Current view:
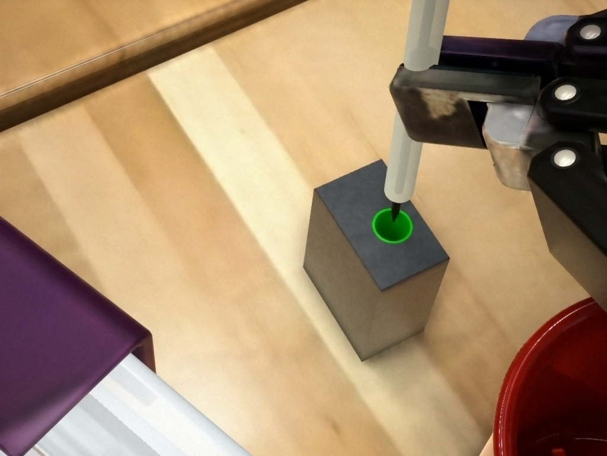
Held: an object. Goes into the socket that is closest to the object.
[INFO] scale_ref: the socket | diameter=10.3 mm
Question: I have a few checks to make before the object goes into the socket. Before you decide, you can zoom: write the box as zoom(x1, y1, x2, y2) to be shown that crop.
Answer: zoom(360, 150, 460, 250)
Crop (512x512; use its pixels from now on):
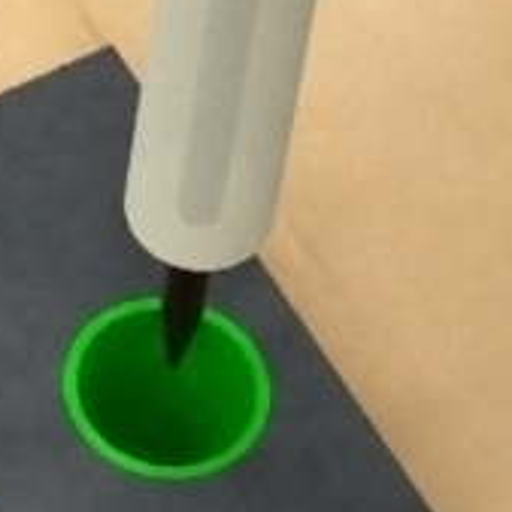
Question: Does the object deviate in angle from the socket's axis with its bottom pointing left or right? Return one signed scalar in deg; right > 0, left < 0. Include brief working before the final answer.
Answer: Bottom at (173, 362)
30 mm back along its center line: (223, 60)
If it were straight, that would be at (249, 73)
The difference has a component of 28.1 px left
At about 19.18 px/mm, that's 28.1 / 19.18 = 1.5 mm
Its back end leans asin(1.5 / 30) = 3° that way, so its bottom points right
So: 3
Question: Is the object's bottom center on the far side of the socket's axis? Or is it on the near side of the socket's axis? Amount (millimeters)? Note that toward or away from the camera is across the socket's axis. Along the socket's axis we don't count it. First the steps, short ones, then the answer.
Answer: Bottom at (173, 362), socket at (166, 387)
Gap along the axis ≈ 2.3 mm
Pushed straight in, it lands at (168, 382)
Its miss has a component of 4.8 px to the far side
Scale that way ≈ 15.16 px/mm
Offset = 4.8 / 15.16 = 0.3 mm
So: 0.3 mm to the far side
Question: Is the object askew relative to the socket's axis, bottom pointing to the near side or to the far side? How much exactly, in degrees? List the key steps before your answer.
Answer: If it were straight, the object would be seen about 31° from end-on
It's seen about 32° from end-on
Its back end leans 32 - 31 = 1° to the far side, so its bottom points to the near side
So: 1° to the near side
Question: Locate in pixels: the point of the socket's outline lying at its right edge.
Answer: (255, 410)
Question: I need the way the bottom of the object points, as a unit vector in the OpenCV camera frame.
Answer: [-0.02, 0.52, 0.85]
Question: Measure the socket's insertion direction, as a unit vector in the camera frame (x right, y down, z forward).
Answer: [-0.07, 0.50, 0.87]
